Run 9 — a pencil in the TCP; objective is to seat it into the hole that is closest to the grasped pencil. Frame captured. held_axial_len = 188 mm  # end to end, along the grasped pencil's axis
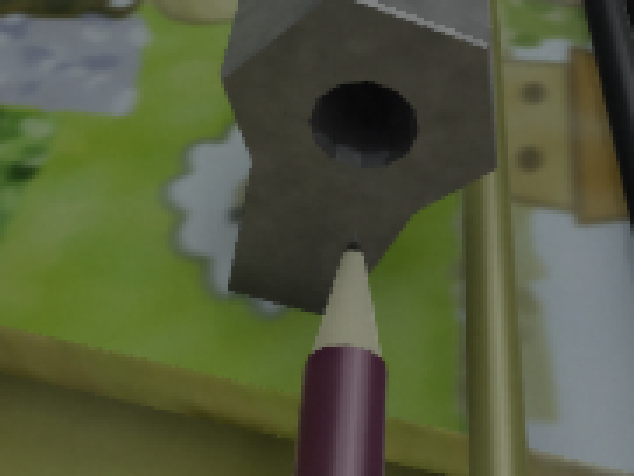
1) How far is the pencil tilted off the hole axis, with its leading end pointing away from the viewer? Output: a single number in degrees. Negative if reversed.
-1
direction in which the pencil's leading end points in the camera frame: [0.05, -0.83, 0.56]
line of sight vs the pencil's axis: 47 degrees

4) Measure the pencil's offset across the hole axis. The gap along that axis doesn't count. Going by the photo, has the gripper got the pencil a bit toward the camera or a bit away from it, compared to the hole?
A bit away from the camera, 3.7 mm.
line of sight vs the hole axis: 40 degrees
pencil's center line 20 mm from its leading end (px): [343, 397]
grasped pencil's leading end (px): [355, 226]
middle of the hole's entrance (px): [363, 126]
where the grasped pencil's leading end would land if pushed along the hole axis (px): [362, 154]
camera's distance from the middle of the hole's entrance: 9.0 cm
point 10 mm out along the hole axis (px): [357, 194]
